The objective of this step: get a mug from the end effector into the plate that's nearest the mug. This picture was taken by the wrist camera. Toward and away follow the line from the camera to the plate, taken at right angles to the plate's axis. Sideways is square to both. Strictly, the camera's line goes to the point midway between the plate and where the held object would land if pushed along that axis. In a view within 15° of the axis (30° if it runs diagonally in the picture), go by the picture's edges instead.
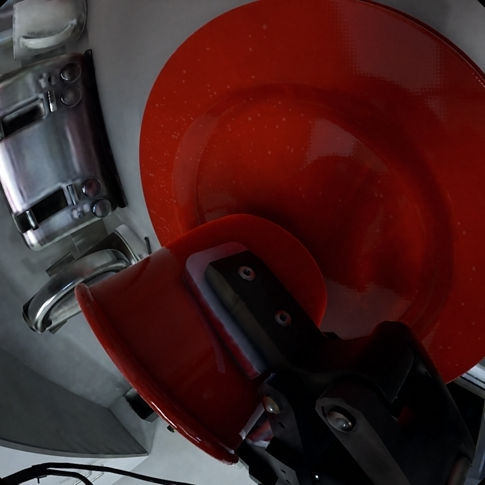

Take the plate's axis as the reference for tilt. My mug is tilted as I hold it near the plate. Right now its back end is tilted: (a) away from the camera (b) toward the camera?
b
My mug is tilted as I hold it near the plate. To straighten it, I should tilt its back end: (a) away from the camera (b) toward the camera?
a
